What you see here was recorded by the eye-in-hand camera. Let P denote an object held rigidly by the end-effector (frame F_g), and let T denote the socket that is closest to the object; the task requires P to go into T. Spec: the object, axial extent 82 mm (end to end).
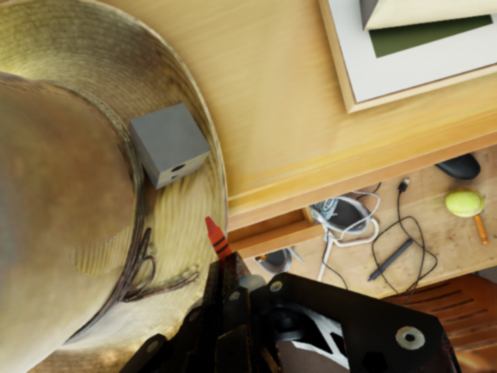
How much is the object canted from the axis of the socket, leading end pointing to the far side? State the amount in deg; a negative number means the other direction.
+4

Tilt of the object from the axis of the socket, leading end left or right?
Right

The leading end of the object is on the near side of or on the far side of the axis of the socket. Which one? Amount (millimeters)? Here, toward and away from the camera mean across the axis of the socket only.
Unclear from this view: probably between 9 mm to the near side and 3 mm to the far side. I'd look again from closer, or from another side.
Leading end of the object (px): (206, 216)
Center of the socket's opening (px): (178, 168)
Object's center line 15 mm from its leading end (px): (217, 238)
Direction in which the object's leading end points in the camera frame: [-0.46, -0.88, 0.11]
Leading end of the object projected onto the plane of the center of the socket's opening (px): (178, 167)
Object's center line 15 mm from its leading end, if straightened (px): (219, 237)
